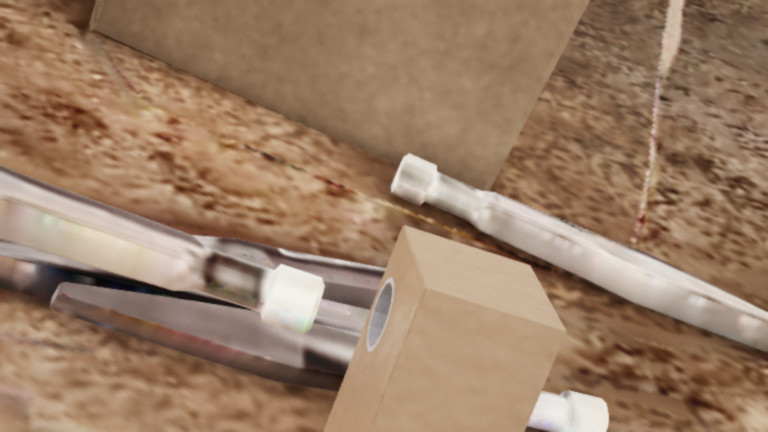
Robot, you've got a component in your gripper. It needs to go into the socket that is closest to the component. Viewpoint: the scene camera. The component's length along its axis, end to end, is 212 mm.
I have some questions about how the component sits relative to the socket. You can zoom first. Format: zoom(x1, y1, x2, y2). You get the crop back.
zoom(120, 122, 430, 432)
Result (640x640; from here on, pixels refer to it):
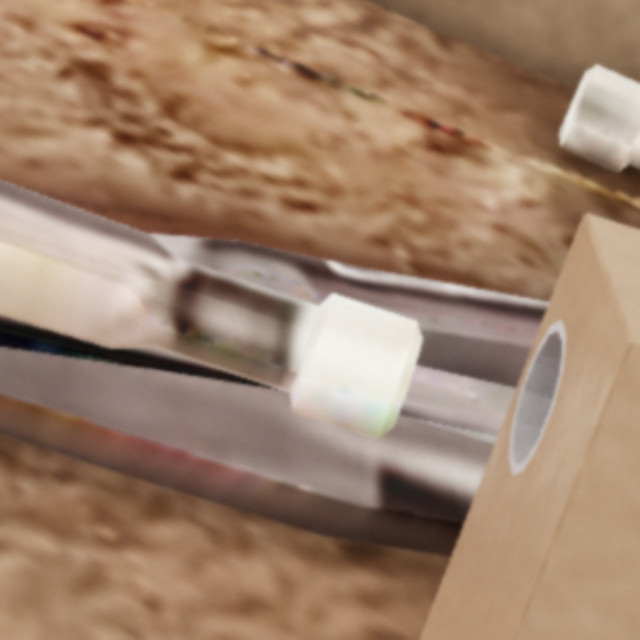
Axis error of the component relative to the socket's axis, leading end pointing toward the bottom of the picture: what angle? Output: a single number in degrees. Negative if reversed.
1
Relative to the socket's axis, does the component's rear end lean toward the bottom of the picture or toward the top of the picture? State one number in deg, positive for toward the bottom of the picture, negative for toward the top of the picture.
-1
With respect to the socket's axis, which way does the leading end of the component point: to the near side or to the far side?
near side
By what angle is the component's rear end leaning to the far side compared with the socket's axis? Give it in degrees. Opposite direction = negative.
8
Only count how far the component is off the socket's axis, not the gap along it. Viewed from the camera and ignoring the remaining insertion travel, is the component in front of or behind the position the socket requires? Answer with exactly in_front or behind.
behind
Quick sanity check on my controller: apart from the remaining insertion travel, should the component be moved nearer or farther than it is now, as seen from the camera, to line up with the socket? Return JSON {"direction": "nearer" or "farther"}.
{"direction": "nearer"}
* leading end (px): (407, 383)
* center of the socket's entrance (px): (537, 397)
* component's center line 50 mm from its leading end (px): (111, 285)
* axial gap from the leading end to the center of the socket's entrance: 20.0 mm
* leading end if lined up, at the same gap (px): (420, 361)
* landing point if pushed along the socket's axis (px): (523, 419)
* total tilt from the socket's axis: 8°
